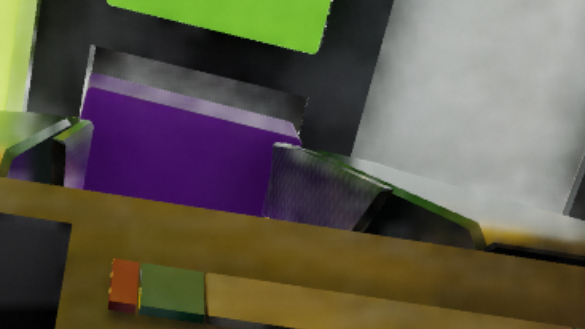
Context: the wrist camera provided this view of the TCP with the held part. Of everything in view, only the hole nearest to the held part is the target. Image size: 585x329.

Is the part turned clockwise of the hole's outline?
Yes.
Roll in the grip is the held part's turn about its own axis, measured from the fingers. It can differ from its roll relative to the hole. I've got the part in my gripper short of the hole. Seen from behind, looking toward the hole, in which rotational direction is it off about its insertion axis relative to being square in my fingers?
Clockwise
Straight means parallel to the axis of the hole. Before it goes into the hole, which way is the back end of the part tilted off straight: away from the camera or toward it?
The back end is tilted 18° toward the camera.
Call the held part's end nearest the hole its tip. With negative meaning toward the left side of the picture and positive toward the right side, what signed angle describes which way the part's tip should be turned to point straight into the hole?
+6°
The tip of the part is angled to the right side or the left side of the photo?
It is angled to the left side.
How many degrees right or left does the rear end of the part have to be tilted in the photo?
6° left.
